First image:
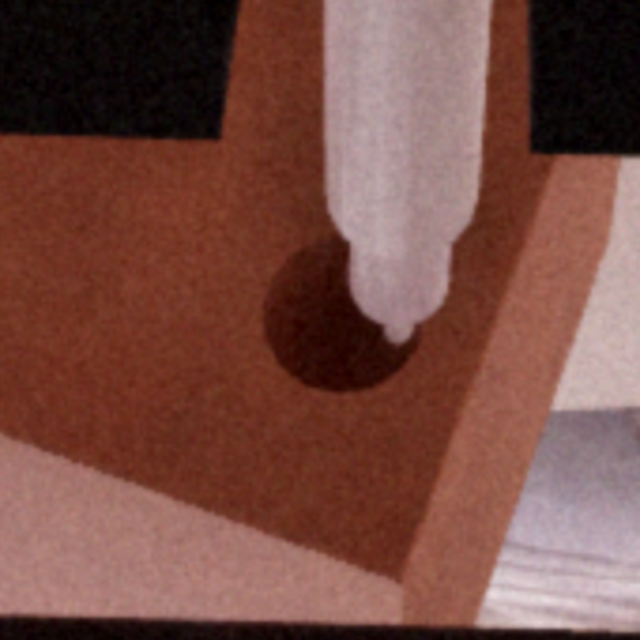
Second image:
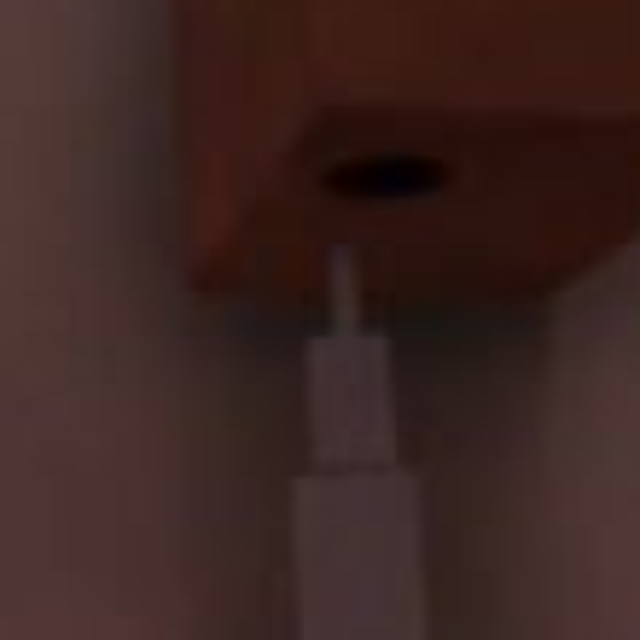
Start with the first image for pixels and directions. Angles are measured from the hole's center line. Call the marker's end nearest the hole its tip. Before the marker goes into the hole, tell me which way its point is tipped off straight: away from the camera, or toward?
Toward
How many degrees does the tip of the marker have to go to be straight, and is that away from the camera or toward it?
4°, away from the camera
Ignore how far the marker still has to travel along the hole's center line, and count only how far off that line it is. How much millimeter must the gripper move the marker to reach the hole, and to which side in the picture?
3.1 mm to the left
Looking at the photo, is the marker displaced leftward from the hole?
No
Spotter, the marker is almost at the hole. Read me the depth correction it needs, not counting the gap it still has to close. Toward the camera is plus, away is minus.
-4.1 mm
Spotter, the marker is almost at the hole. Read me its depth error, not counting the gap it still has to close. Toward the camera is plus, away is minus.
+4.1 mm
